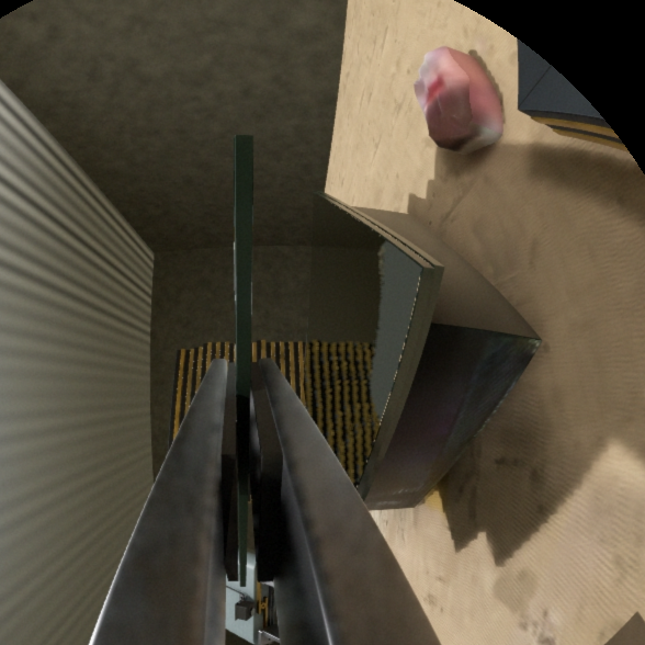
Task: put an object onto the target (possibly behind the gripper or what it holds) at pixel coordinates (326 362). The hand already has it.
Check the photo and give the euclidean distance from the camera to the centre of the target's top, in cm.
17.5 cm

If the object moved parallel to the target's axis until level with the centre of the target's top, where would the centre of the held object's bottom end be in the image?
[334, 347]

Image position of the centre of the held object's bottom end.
[242, 346]

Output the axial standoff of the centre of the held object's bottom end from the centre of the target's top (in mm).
43.2 mm

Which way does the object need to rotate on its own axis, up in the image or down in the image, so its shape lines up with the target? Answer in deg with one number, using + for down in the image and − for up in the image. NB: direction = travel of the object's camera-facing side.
+4.1

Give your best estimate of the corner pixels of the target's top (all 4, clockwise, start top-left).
[313, 191], [423, 265], [321, 567], [303, 385]

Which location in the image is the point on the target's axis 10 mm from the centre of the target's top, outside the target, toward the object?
[308, 361]

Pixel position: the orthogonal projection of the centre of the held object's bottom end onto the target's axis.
[245, 361]

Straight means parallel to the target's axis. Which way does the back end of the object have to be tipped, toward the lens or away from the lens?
Away from the lens

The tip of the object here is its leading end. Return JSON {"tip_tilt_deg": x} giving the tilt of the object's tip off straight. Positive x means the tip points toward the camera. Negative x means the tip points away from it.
{"tip_tilt_deg": -5.3}

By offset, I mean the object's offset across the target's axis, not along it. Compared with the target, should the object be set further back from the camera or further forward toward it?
Further back

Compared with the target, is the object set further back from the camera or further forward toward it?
Further forward
